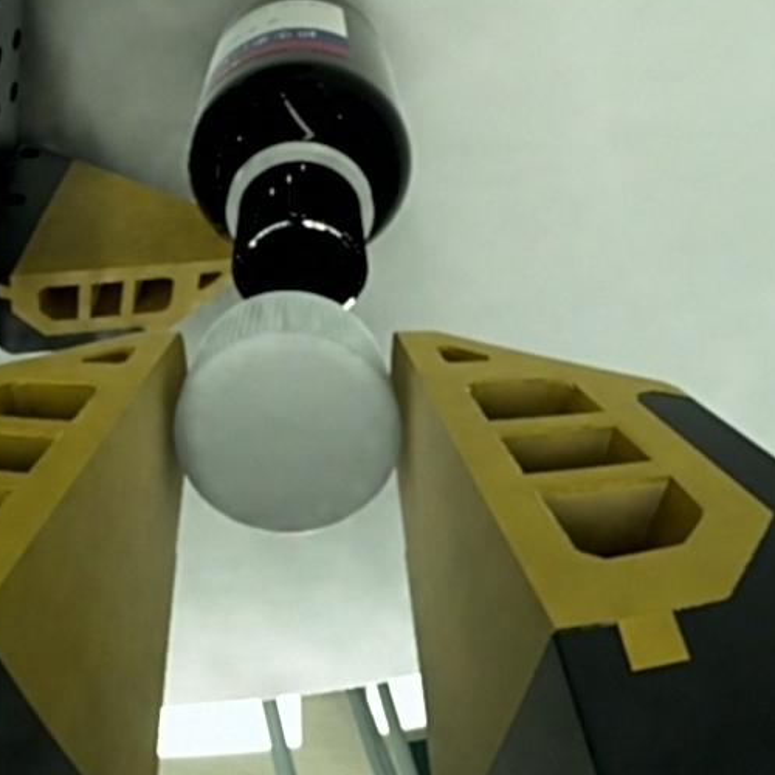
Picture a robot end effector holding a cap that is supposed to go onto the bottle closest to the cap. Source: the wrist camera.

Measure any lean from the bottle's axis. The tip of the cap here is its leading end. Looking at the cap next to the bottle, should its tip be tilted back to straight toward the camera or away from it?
Its tip should be tilted back toward the camera.
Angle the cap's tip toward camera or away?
toward
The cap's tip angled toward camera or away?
away
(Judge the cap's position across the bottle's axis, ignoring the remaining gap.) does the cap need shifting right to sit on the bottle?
yes
